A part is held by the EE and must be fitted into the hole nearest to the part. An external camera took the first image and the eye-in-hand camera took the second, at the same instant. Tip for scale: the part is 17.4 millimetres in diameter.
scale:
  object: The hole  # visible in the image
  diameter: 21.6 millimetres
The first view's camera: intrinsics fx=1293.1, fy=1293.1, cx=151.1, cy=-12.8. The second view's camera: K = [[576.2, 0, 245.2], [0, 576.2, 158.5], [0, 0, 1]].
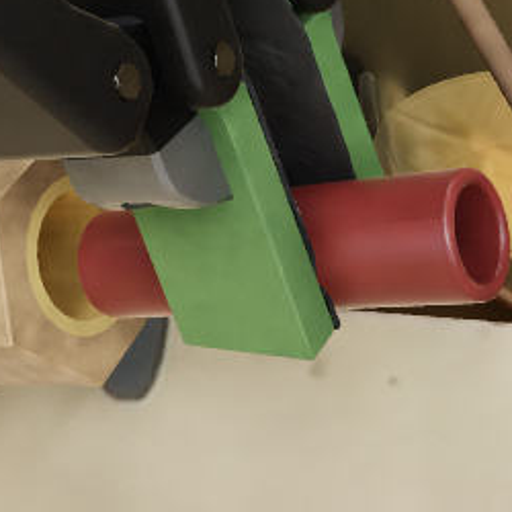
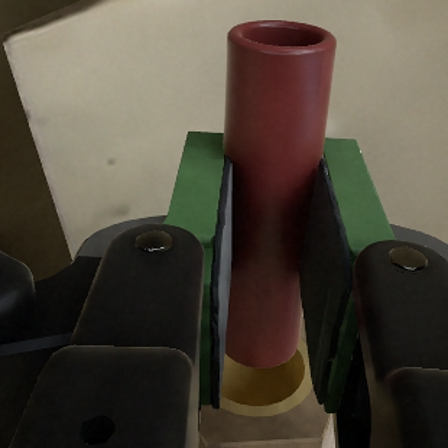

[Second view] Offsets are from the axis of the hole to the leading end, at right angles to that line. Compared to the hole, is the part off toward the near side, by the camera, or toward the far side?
Toward the far side, 1.8 mm.

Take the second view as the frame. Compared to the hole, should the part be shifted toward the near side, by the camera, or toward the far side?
Toward the near side, 1.8 mm.

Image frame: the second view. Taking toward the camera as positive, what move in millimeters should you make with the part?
1.8 mm
